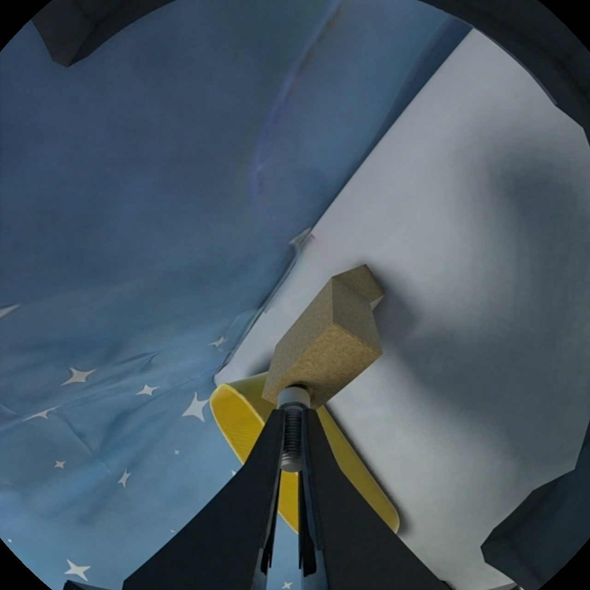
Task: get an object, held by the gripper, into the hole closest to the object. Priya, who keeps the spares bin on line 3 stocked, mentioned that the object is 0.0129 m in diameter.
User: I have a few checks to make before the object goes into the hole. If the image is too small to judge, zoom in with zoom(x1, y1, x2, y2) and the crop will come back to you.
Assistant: zoom(230, 330, 400, 500)
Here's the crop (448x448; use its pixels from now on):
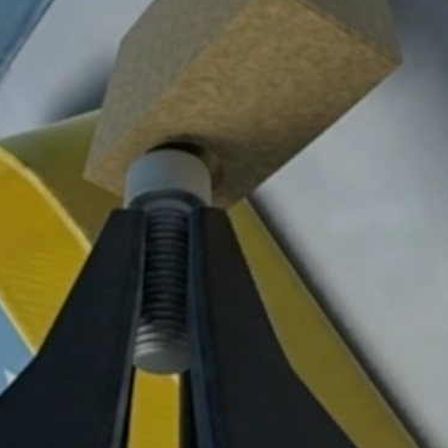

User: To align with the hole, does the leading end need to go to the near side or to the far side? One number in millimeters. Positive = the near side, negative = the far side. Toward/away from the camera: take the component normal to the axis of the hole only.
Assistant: -3

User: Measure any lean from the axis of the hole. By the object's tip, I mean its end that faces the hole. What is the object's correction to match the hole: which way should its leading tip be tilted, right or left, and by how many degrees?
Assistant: Right, 5.3 degrees

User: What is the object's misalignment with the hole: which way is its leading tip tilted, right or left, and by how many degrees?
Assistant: Left, 5.3 degrees

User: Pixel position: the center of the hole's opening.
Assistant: [182, 170]

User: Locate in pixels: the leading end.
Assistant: [168, 175]

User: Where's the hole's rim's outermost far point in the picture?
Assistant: [177, 196]

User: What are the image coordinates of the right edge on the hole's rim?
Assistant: [224, 175]

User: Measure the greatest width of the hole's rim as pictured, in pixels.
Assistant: 86

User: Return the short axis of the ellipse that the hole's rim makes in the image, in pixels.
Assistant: 55

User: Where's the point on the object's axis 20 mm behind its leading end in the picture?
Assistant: [165, 282]

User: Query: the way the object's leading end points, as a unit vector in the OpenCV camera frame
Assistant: [0.02, -0.46, 0.89]

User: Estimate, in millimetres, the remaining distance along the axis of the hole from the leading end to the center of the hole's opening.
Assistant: 4 mm

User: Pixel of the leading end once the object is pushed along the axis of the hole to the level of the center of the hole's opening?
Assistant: [171, 157]

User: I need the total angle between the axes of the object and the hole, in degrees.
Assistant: 5.3
